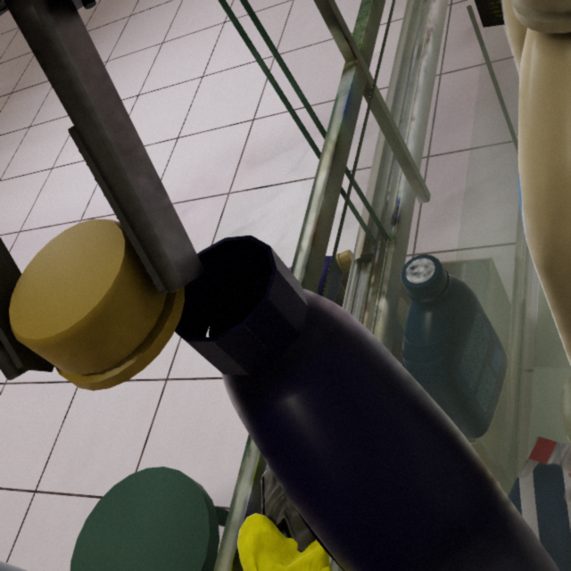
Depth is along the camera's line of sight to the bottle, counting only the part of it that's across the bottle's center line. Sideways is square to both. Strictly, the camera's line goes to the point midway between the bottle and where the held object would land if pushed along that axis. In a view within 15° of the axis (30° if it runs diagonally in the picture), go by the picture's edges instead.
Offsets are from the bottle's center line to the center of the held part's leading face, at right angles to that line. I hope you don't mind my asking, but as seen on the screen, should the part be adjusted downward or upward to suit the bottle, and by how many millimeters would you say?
Upward, 28.2 mm
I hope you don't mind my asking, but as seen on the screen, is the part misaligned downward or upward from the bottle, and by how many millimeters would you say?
Downward, 28.2 mm
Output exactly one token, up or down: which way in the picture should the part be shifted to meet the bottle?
up
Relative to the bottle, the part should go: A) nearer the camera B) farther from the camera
A
